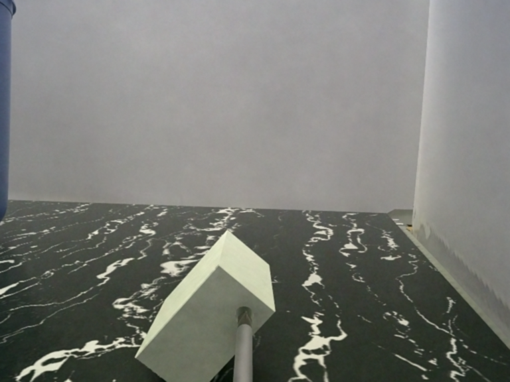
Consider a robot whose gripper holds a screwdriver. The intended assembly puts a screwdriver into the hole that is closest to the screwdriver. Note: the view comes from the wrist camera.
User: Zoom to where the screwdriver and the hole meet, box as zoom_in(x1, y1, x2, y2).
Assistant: zoom_in(190, 260, 290, 360)
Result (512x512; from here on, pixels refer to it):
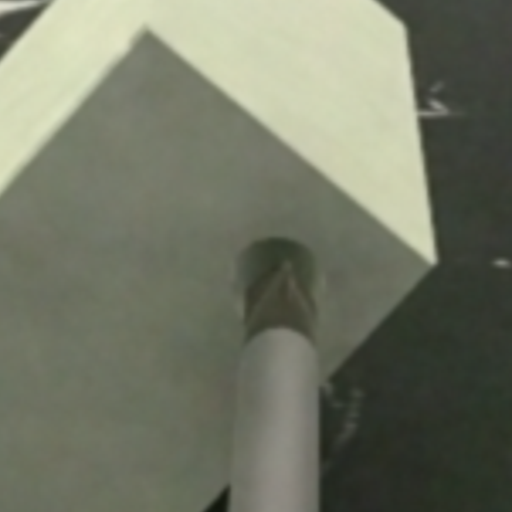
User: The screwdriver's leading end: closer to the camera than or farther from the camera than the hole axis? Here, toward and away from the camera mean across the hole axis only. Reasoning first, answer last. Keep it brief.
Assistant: Leading end at (282, 268), hole at (275, 283)
Gap along the axis ≈ 1.8 mm
Pushed straight in, it lands at (282, 258)
Its miss has a component of 25.6 px closer to the camera
Scale that way ≈ 10.96 px/mm
Offset = 25.6 / 10.96 = 2.3 mm
Answer: Closer
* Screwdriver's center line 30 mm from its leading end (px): (275, 468)
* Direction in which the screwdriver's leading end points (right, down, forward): [-0.01, -0.13, 0.99]
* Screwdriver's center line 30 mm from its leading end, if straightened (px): (275, 473)
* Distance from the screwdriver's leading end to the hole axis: 2.4 mm
